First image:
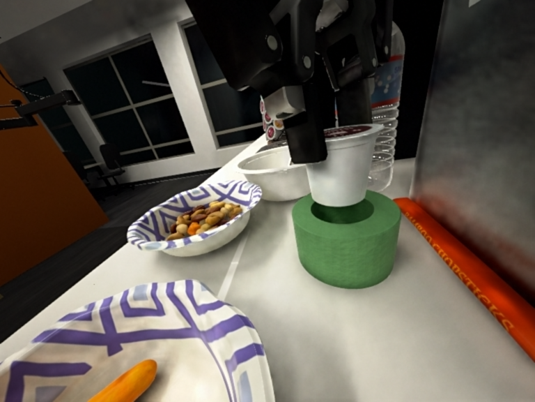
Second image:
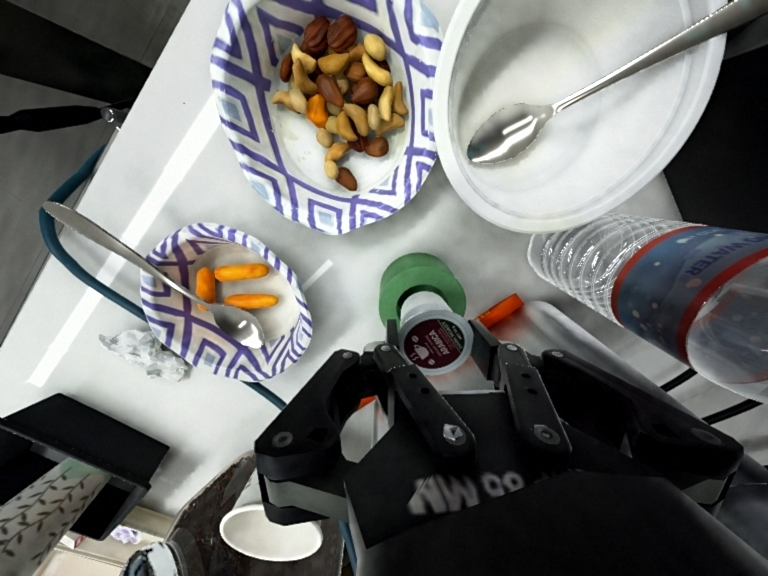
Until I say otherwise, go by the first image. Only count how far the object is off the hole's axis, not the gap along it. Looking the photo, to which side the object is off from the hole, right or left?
Left
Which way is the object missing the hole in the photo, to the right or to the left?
It's missing it to the left.
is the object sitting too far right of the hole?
no
